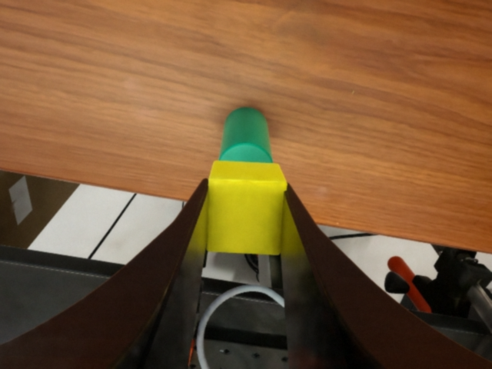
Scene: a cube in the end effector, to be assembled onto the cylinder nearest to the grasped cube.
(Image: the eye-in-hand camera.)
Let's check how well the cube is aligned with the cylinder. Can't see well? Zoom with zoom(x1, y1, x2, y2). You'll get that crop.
zoom(160, 80, 320, 240)
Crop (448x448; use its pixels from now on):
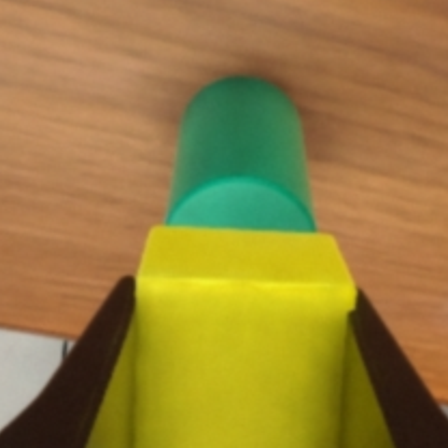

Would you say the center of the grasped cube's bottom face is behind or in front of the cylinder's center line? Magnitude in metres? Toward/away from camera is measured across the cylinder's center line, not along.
in front, 0.0024 m

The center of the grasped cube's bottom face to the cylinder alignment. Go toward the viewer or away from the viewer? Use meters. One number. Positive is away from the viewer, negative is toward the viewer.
0.0024

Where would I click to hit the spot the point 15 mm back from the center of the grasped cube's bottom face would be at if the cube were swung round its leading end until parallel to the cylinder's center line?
[236, 371]

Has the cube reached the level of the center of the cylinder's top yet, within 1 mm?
no

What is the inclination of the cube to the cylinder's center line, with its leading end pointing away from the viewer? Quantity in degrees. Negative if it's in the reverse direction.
12

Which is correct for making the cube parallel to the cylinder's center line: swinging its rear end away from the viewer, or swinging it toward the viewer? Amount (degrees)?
away, 12°

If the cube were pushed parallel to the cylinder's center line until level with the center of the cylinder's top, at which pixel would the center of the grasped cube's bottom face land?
[238, 238]

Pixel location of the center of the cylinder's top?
[240, 250]

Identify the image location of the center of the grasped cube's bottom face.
[237, 319]
